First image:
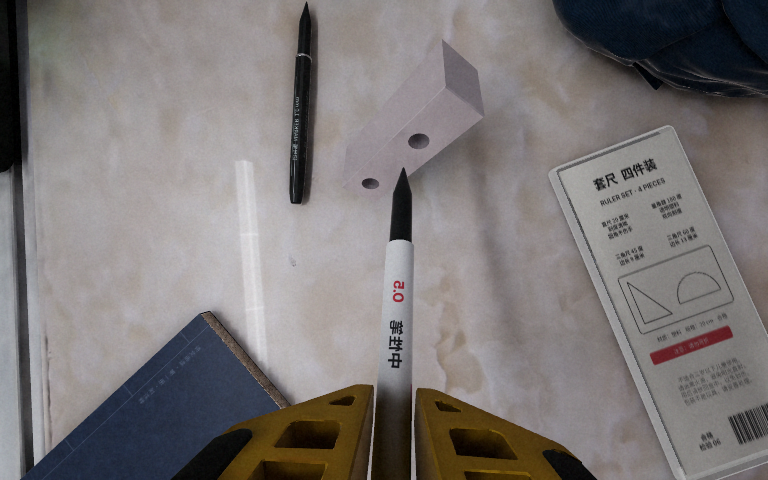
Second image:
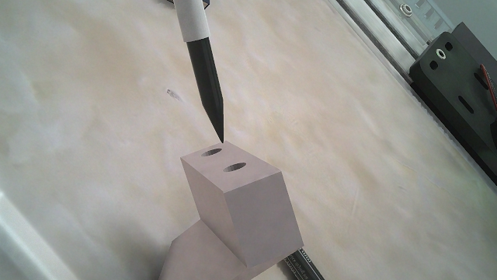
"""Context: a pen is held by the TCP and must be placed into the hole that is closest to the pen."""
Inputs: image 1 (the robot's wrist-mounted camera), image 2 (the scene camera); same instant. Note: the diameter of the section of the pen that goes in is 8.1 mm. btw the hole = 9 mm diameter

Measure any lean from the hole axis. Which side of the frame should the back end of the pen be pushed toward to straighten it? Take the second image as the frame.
Left
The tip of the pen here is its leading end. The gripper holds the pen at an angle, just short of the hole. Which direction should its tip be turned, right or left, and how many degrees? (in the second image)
Right, 4 degrees
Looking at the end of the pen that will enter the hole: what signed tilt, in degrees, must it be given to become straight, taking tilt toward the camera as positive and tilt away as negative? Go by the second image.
2°
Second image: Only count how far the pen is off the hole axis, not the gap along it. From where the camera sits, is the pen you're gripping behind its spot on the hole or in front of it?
Behind
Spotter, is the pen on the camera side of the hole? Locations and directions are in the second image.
No
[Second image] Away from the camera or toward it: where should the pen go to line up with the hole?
Toward it
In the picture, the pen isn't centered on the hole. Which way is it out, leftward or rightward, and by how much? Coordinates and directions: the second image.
Leftward, 1.4 mm
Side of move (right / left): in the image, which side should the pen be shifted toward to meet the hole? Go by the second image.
Right
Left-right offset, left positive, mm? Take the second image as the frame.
1.4 mm
